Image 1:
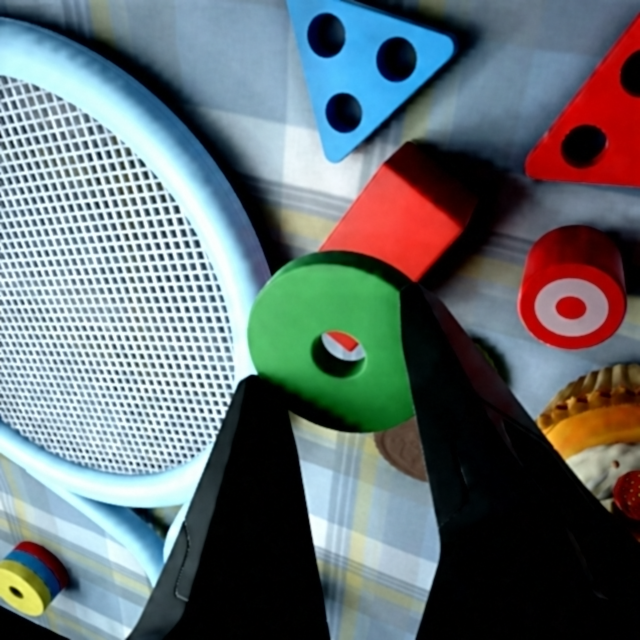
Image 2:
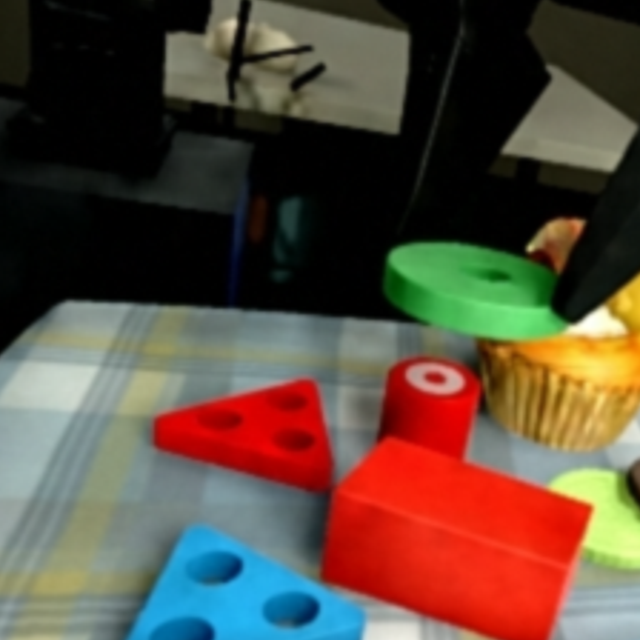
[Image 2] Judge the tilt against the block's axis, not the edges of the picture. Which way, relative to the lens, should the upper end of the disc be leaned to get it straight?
Toward the lens

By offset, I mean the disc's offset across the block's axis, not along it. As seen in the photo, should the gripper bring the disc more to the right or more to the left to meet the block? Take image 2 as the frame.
It should bring it more to the right.

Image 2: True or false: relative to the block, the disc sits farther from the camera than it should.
True

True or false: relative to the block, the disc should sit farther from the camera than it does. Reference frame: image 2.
False

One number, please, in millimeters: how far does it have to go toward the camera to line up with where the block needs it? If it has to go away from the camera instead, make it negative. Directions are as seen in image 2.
+8.2 mm
